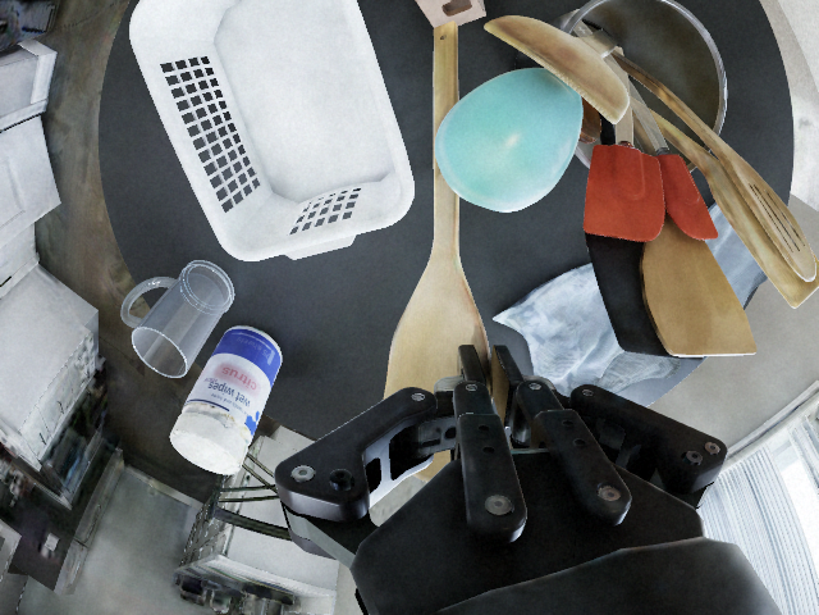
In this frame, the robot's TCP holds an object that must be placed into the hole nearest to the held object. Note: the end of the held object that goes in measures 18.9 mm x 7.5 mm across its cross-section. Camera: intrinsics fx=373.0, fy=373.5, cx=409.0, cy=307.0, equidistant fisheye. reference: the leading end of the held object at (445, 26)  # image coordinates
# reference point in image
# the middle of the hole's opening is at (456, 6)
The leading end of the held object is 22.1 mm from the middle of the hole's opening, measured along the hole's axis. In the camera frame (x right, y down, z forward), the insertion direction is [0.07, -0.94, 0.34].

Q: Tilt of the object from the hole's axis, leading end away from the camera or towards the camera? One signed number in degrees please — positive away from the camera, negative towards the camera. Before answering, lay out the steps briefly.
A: If it were straight, the object would be seen about 27° from end-on
It's seen about 35° from end-on
Its tail end leans 35 - 27 = 8° away from the camera, so its leading end points towards the camera
So: -8
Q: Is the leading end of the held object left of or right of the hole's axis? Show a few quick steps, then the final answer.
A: Leading end at (445, 26), hole at (456, 6)
Gap along the axis ≈ 22.1 mm
Pushed straight in, it lands at (445, 15)
Its miss has a component of 11.7 px left
Scale that way ≈ 1.23 px/mm
Offset = 11.7 / 1.23 = 9.5 mm
So: Left
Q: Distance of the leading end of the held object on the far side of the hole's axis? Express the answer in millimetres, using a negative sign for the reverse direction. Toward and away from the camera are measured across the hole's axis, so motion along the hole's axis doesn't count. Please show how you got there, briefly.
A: Leading end at (445, 26), hole at (456, 6)
Gap along the axis ≈ 22.1 mm
Pushed straight in, it lands at (445, 15)
Its miss has a component of 8.4 px away from the camera
Scale that way ≈ 1.01 px/mm
Offset = 8.4 / 1.01 = 8.3 mm
So: 8.3
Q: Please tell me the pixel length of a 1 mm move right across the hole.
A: 1.2
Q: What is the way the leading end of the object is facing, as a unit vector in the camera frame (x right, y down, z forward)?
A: [0.06, -0.98, 0.20]
